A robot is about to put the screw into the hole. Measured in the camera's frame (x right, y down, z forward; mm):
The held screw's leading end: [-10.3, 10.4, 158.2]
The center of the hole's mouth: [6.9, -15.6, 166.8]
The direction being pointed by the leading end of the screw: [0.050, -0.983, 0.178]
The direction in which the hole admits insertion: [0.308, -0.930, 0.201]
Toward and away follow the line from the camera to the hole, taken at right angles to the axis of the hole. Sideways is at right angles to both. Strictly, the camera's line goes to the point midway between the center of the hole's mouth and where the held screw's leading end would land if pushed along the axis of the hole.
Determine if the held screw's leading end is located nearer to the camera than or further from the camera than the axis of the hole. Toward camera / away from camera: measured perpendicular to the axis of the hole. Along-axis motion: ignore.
Nearer
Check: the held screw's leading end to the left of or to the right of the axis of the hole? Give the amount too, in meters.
Left, 0.008 m
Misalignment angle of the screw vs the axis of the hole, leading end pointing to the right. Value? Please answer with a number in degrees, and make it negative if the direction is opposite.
-15
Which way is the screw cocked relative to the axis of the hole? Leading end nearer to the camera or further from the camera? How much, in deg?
Nearer, 1 degree
